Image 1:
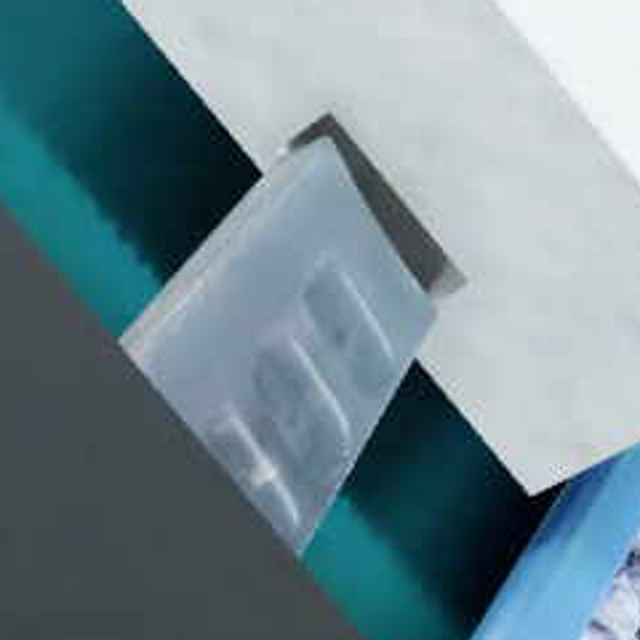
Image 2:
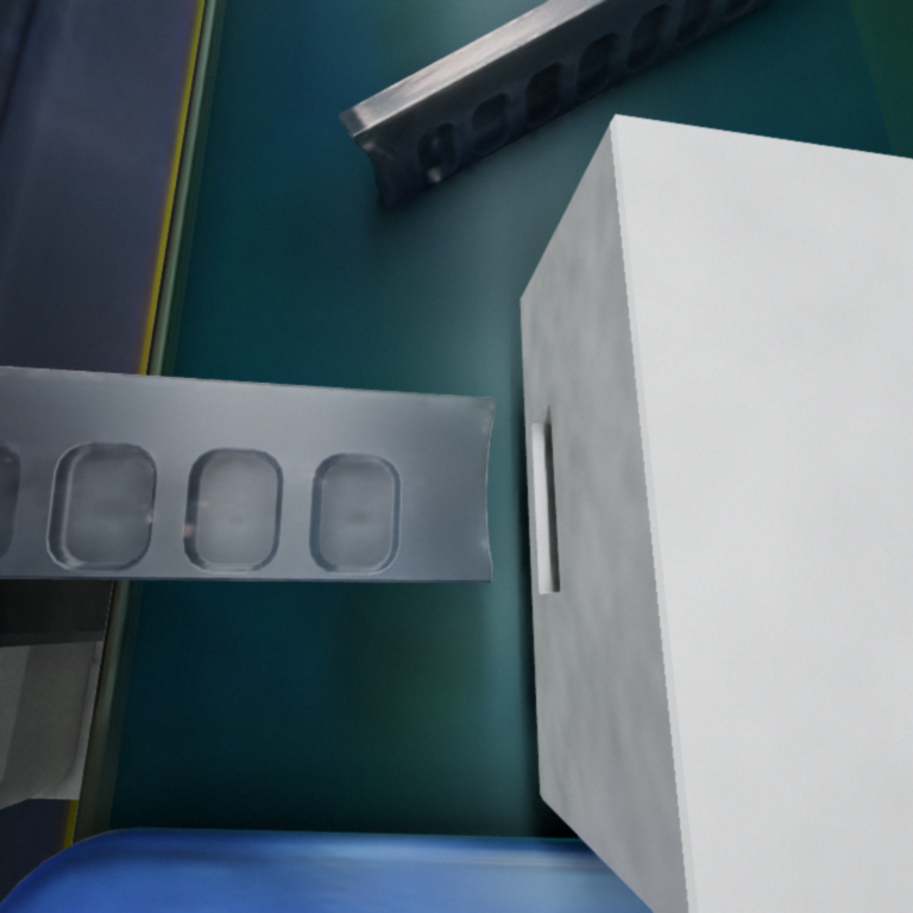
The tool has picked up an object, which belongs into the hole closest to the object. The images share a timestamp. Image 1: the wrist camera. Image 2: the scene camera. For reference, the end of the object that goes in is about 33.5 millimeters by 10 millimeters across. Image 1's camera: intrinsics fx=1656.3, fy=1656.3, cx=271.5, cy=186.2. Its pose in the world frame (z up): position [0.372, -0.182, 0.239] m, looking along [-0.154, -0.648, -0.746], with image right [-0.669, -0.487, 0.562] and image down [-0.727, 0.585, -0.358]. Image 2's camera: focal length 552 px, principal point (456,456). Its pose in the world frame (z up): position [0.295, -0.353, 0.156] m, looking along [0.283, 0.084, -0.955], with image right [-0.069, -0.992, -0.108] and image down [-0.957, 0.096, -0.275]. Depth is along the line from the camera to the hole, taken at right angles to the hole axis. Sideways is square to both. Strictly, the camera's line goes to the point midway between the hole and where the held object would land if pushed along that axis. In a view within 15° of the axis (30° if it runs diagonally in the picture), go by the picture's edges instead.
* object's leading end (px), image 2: (488,490)
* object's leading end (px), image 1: (359,236)
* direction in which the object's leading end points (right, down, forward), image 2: [0.99, 0.04, 0.16]
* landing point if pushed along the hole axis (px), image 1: (383,202)
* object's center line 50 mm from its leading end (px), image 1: (237,408)
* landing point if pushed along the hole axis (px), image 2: (549,492)
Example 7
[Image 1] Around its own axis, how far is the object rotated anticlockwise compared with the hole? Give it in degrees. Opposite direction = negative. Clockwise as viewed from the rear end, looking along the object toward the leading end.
-8
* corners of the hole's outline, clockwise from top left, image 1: (276,149), (329,111), (469,282), (414,316)
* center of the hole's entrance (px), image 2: (544,499)
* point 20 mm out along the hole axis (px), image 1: (331,273)
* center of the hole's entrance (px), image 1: (372,216)
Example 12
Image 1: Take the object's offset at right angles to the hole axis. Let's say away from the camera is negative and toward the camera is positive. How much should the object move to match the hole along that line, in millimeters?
-3.2 mm
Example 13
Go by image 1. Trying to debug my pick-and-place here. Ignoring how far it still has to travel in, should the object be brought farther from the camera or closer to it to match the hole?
Farther
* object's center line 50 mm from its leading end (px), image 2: (207,480)
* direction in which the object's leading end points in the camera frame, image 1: [0.36, -0.42, 0.84]
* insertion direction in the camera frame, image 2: [0.99, 0.04, 0.16]
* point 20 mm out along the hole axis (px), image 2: (444,496)
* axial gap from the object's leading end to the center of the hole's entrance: 12.0 mm
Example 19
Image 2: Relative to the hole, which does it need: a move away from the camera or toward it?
away
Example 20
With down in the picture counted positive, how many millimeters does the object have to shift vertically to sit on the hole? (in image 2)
1.5 mm
